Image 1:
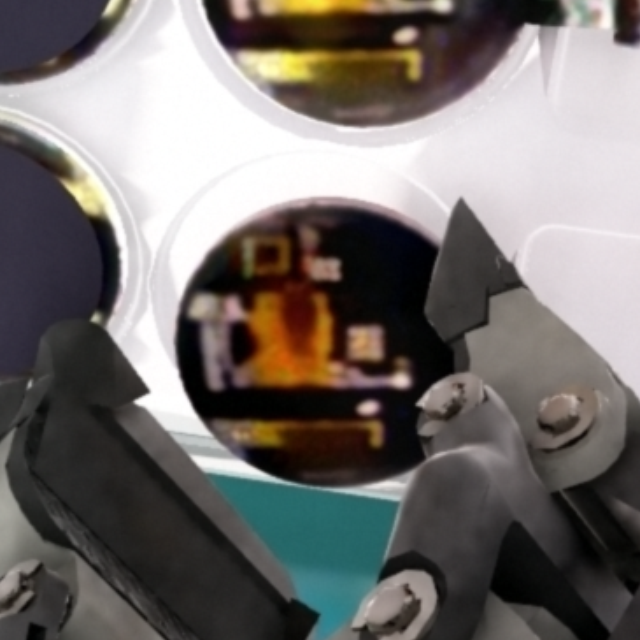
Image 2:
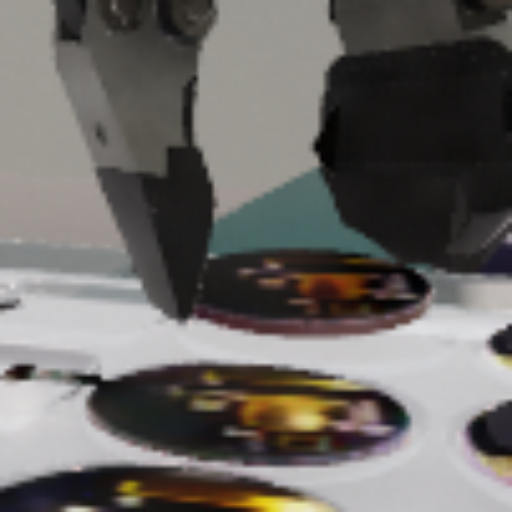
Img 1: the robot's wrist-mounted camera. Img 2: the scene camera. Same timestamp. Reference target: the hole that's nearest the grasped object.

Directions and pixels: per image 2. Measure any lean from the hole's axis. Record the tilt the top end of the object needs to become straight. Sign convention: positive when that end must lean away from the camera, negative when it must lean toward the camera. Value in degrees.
5.0°
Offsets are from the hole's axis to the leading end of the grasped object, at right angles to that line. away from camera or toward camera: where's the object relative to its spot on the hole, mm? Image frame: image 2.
away from camera, 3.8 mm
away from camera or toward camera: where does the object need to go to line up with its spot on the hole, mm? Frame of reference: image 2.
toward camera, 3.8 mm
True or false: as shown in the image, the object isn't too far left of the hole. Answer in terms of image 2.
False
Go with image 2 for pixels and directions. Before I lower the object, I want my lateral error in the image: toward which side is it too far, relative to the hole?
The left.
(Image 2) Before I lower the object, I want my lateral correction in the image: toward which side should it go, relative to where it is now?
The right.
